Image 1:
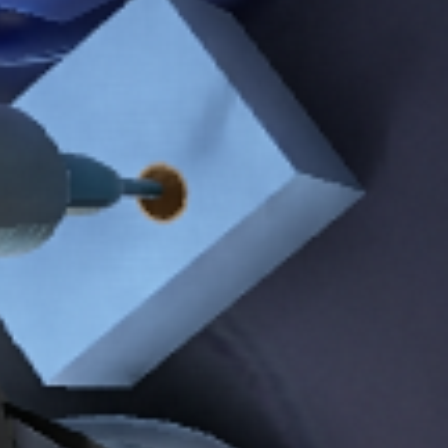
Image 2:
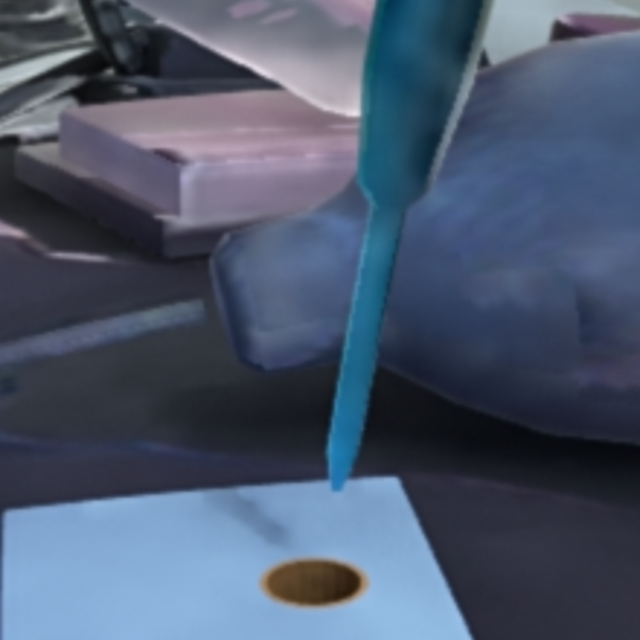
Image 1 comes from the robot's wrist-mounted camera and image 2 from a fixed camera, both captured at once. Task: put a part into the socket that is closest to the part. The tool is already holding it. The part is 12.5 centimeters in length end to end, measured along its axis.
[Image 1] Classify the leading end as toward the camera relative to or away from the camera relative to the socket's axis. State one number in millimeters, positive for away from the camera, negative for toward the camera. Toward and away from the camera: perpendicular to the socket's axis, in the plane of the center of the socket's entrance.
-2.1
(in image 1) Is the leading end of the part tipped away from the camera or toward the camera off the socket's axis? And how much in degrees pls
Away, 5 degrees
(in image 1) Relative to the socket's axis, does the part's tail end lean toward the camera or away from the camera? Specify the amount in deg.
Toward, 5 degrees
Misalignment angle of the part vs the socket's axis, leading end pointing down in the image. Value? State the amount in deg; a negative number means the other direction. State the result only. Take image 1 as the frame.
-3
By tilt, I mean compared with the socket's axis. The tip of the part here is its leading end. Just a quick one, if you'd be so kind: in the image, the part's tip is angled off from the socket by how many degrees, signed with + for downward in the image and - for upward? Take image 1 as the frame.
-3°
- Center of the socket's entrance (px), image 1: (161, 193)
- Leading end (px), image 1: (161, 189)
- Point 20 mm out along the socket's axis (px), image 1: (86, 175)
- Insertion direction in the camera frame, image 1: [0.30, 0.08, 0.95]
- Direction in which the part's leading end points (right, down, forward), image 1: [0.22, 0.01, 0.98]
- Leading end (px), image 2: (336, 489)
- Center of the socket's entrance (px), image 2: (313, 582)
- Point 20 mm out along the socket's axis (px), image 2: (330, 267)
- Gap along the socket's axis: 5.4 mm
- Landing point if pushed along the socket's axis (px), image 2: (332, 567)
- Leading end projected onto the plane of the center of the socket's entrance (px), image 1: (180, 194)
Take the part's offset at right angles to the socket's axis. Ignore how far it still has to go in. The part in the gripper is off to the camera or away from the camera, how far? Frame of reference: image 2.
Away from the camera, 1.8 mm.
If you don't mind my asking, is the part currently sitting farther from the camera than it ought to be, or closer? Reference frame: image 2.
farther
